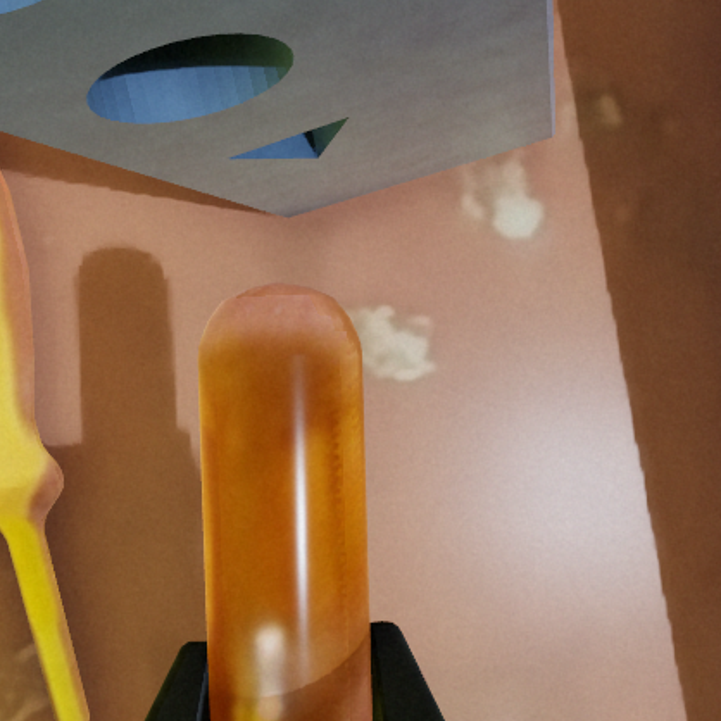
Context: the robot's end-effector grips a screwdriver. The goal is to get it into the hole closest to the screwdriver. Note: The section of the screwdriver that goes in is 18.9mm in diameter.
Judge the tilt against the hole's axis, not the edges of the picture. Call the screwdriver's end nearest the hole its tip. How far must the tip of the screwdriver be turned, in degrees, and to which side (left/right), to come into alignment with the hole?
11 degrees, left
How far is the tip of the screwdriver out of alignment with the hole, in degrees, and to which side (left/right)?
11 degrees, right
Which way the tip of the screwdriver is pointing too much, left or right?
It points too much to the right.
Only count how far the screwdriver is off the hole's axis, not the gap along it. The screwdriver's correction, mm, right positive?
-4.2 mm
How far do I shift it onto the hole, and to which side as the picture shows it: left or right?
4.2 mm to the left
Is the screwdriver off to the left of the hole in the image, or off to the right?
It's off to the right.
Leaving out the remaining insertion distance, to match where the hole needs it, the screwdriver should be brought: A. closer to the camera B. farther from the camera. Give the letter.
A
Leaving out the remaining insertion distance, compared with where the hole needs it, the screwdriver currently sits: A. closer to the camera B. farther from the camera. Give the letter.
B
